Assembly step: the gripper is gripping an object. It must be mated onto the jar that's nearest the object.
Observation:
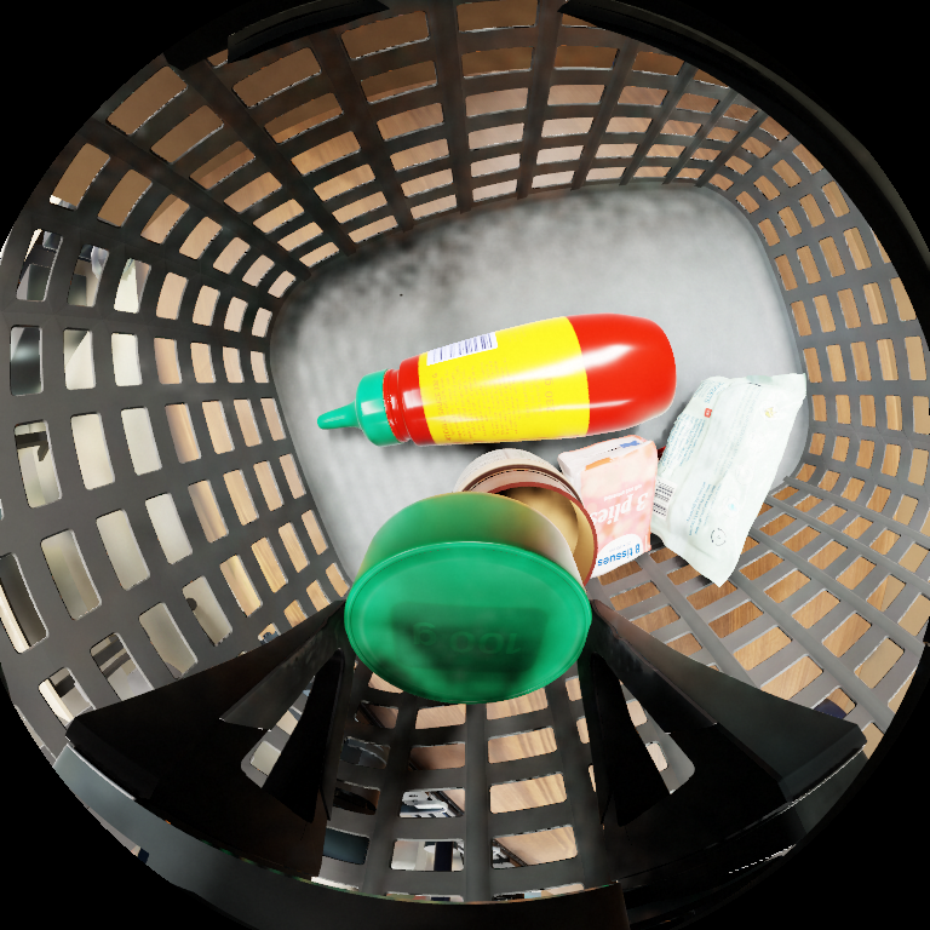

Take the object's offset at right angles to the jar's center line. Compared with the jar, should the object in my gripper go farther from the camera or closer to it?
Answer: It should go farther from the camera.
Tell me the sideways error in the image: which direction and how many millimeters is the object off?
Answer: Left, 20.3 mm
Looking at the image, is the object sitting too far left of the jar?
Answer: Yes
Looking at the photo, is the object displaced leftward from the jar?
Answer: Yes
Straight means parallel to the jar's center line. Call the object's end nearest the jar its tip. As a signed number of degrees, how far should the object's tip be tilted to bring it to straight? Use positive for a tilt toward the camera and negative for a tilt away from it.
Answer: -11.8°
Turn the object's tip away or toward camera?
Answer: away
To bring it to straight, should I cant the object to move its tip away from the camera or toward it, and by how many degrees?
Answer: Tip away from the camera, 11.8°
